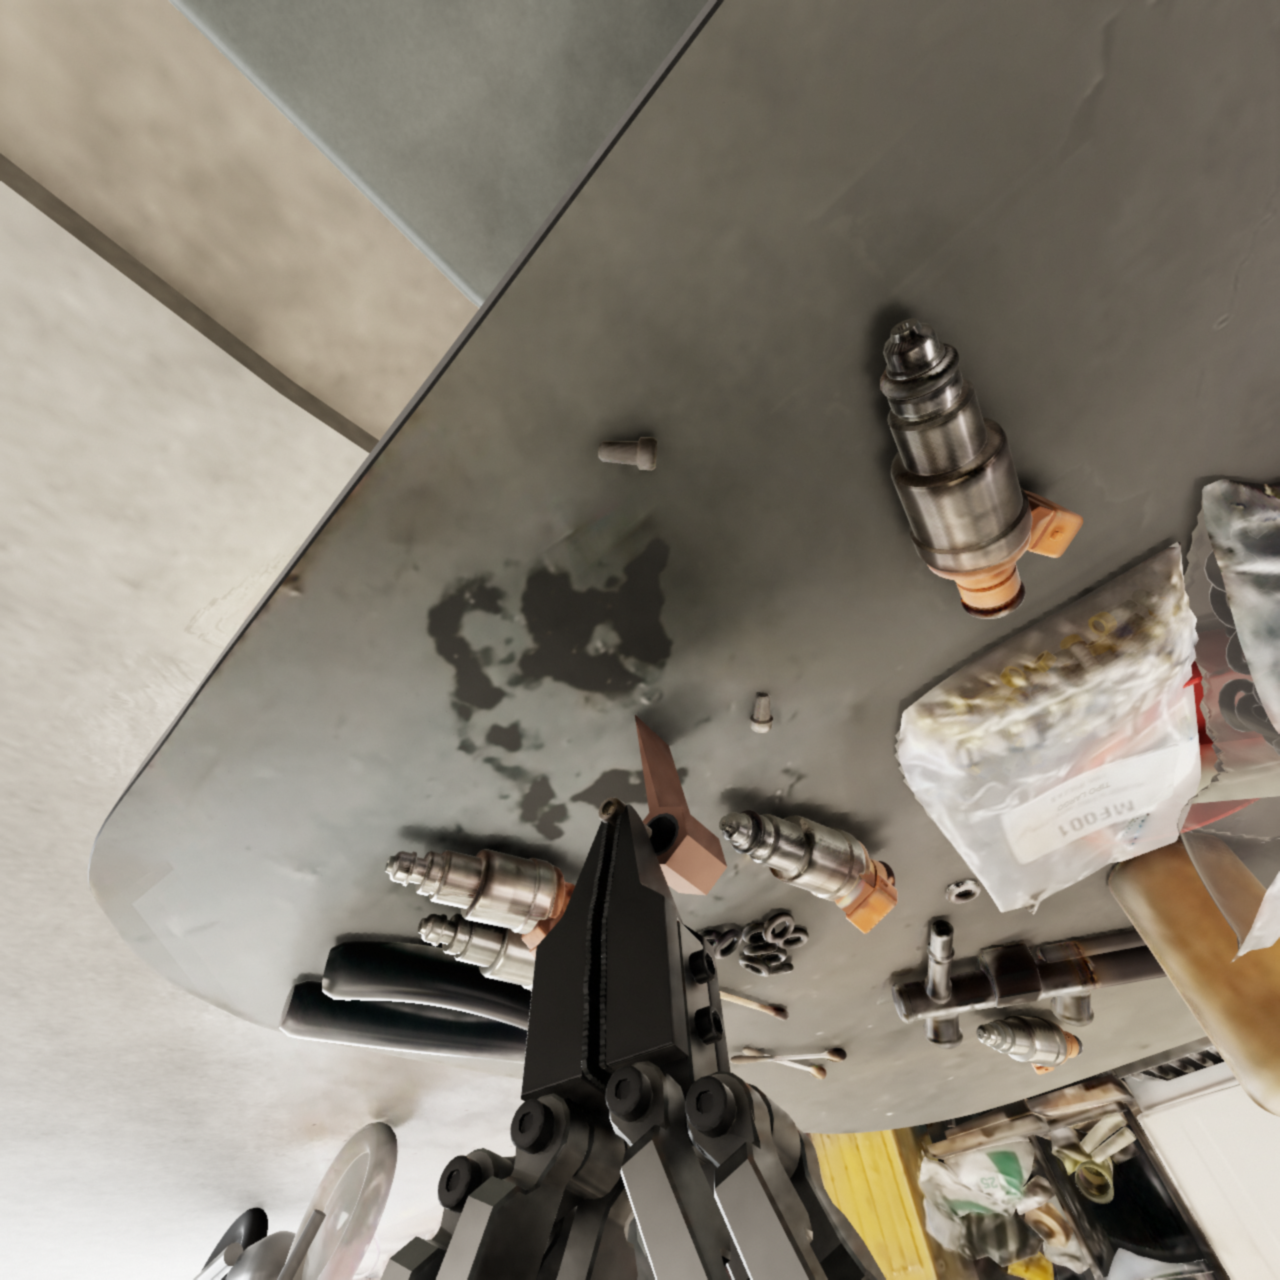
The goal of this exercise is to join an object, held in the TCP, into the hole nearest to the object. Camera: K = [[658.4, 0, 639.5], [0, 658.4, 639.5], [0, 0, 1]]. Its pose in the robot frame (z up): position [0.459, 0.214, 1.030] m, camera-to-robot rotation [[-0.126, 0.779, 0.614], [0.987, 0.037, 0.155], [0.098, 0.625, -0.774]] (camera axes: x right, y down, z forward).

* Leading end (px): (647, 835)
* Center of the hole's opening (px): (659, 834)
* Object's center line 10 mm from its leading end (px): (621, 817)
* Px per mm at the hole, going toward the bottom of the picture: 4.2
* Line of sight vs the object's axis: 47.0°
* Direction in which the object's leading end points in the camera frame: [0.62, 0.58, 0.53]
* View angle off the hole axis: 43.9°
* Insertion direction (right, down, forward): [0.57, 0.60, 0.56]
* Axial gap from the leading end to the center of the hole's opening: 2.5 mm
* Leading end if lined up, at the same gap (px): (653, 830)
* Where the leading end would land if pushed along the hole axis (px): (653, 839)
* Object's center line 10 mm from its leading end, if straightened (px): (623, 816)
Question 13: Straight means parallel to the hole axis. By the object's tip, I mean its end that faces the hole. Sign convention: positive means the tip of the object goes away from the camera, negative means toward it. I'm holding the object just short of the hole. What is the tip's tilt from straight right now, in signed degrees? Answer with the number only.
-2.3
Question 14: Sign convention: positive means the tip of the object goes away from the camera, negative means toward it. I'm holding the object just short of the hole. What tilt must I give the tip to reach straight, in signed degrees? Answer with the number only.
2.3
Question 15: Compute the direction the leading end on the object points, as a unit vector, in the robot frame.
[0.70, 0.71, 0.01]
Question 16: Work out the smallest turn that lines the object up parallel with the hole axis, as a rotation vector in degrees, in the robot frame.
[0, 0, -3]
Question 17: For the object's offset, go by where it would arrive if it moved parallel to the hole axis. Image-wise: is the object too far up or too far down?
Too far down
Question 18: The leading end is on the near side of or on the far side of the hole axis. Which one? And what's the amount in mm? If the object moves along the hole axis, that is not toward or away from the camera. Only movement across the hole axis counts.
Far side, 0.6 mm
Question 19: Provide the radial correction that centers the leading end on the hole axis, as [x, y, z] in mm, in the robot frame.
[-1.3, 1.4, -0.6]
